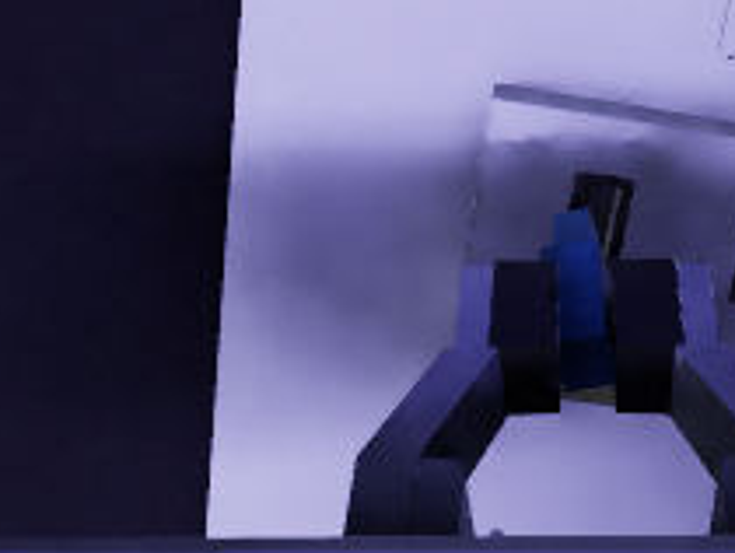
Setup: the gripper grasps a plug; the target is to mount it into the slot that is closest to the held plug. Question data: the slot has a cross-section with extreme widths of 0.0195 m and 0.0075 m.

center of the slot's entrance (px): x=595, y=229
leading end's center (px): x=583, y=254
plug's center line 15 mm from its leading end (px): x=584, y=311
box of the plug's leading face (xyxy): [552, 207, 613, 298]
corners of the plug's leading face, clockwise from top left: x=552, y=214, x=589, y=207, x=613, y=292, x=578, y=298
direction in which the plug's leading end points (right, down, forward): [0.04, -0.45, 0.89]
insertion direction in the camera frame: [0.02, -0.34, 0.94]
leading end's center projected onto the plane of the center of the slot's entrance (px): x=580, y=192
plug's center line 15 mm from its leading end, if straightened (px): x=586, y=301
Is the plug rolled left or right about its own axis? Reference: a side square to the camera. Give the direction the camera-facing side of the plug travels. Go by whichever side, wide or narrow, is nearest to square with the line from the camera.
left
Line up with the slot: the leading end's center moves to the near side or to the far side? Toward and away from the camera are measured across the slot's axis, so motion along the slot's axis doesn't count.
far side
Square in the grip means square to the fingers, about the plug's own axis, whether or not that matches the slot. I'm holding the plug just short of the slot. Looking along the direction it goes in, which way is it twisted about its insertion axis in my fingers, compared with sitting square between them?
Counterclockwise
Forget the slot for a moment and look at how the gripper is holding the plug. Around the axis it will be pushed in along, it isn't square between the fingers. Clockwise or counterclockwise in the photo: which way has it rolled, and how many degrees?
counterclockwise, 12.8 degrees
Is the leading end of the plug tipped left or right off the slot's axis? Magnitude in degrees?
1.4° right
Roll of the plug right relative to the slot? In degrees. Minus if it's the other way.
-24.2
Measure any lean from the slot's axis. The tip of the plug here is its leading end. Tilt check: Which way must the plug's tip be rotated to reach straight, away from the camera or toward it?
The tip must be rotated 6.9° away from the camera.
